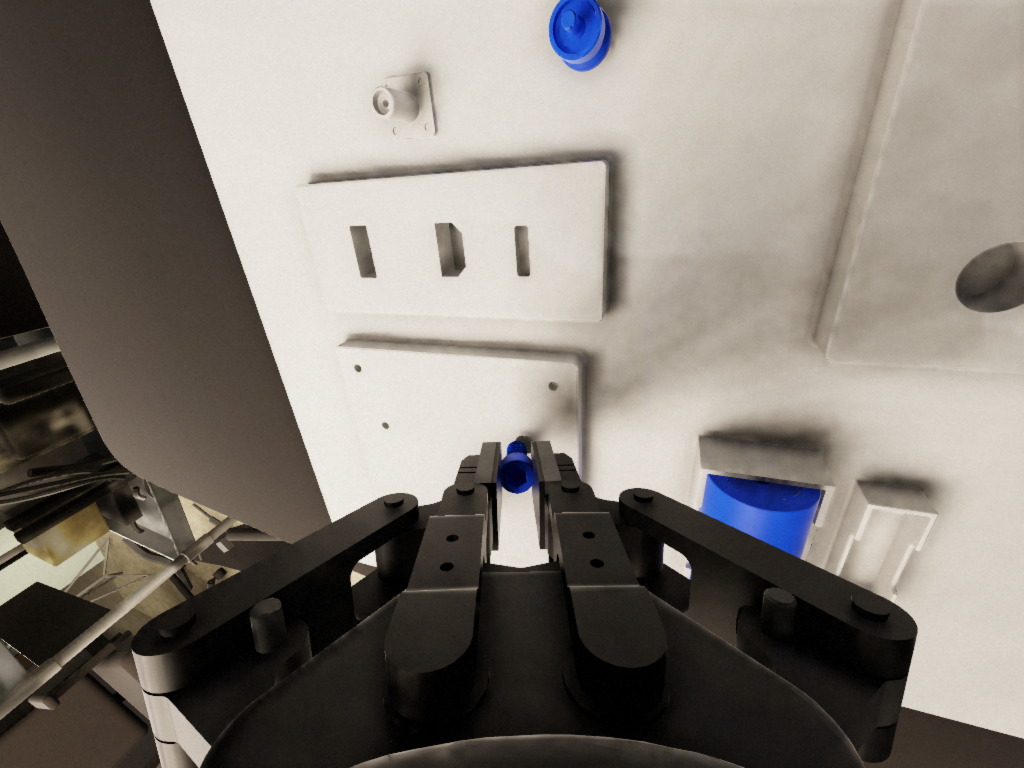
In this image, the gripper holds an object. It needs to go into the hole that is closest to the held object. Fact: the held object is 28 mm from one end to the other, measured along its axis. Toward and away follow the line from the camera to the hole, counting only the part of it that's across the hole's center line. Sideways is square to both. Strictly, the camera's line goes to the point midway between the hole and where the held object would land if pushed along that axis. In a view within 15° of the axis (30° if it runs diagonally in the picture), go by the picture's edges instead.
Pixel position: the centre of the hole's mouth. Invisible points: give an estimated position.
(524, 444)
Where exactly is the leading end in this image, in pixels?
(516, 449)
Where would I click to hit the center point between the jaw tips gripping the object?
(516, 473)
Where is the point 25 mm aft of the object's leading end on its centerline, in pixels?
(516, 473)
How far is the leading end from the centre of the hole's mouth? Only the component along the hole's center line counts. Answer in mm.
4.1 mm
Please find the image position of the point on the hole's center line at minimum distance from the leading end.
(521, 450)
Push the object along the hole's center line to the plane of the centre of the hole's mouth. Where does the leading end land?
(519, 444)
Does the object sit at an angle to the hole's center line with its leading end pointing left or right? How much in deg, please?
left, 10°
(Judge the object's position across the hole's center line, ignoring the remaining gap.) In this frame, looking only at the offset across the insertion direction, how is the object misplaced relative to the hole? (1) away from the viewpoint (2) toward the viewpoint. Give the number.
1
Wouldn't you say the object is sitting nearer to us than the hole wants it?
No
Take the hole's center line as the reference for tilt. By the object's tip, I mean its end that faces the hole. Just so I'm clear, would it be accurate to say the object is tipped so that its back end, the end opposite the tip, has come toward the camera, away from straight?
Yes
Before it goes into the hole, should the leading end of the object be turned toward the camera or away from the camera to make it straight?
toward
